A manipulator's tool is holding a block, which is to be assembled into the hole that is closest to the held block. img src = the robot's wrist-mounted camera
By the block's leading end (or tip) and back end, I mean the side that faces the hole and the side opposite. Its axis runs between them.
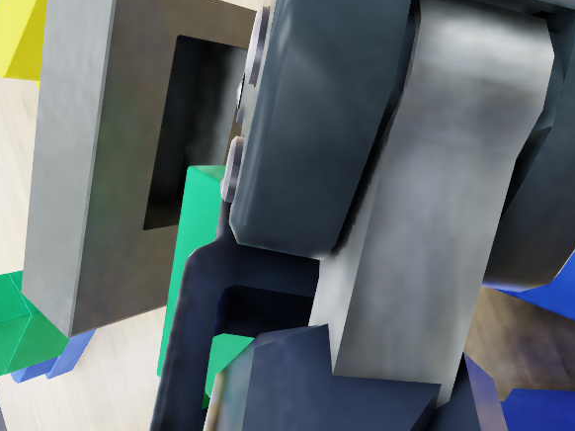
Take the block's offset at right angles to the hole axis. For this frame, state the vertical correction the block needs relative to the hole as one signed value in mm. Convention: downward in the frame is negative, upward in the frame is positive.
+32.3 mm
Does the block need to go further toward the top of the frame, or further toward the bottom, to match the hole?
Further toward the top
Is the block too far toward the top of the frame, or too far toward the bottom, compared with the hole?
Too far toward the bottom
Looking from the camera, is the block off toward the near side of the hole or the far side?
Near side
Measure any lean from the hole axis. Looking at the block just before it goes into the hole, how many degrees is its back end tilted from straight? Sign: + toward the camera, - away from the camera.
+8°
